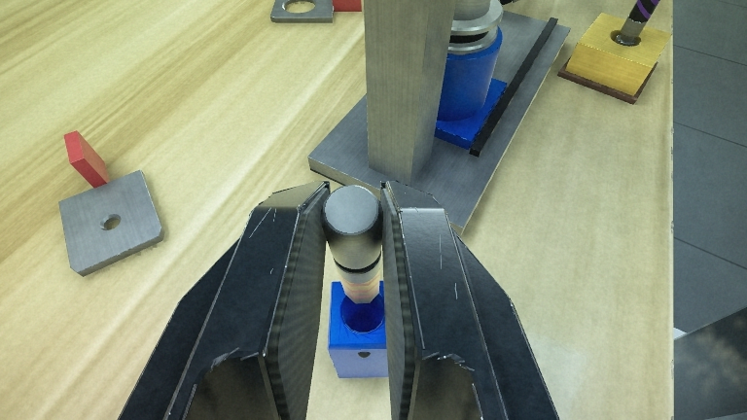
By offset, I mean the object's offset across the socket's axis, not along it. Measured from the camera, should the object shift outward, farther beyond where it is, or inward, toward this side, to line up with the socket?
Inward
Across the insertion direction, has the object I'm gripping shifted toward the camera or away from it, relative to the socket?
It has shifted away from the camera.
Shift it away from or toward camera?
Toward
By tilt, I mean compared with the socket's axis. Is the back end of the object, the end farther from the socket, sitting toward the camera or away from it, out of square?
Toward the camera
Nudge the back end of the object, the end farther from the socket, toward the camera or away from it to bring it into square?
Away from it
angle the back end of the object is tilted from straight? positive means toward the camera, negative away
+11°
